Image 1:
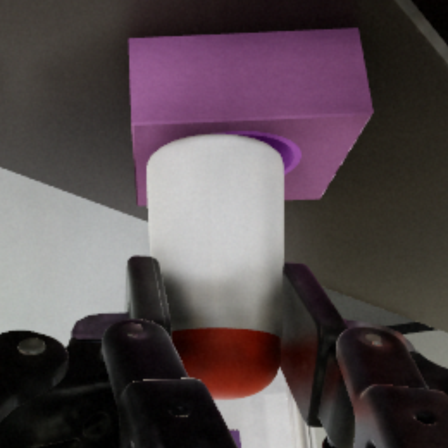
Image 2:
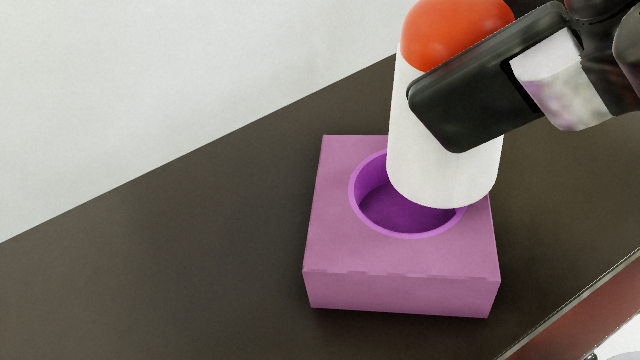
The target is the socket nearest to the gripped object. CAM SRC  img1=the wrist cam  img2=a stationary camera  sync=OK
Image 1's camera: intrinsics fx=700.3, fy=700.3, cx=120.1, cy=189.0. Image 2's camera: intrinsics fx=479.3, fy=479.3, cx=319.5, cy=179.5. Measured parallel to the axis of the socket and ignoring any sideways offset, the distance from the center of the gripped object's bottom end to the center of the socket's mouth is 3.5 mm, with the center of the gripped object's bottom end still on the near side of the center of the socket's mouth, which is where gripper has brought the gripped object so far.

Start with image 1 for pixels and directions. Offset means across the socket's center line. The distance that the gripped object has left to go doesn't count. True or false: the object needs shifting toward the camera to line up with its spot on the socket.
False
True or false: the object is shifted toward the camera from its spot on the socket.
True
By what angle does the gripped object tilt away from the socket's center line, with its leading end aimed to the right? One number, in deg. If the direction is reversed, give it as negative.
+3
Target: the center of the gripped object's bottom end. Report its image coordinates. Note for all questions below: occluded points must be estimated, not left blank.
[214, 160]
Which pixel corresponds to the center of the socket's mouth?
[227, 163]
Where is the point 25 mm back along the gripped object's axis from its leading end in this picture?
[216, 254]
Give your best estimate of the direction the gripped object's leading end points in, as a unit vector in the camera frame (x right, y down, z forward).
[0.03, -0.93, 0.37]
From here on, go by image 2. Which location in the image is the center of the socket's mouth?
[407, 188]
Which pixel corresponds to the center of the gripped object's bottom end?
[439, 171]
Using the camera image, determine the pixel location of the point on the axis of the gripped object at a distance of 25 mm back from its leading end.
[447, 109]
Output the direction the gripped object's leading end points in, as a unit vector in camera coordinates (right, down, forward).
[0.09, 0.69, 0.72]
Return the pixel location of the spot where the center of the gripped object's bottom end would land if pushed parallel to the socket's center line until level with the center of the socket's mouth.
[438, 178]
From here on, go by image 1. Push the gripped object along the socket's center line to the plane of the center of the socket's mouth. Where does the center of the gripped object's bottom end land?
[213, 148]
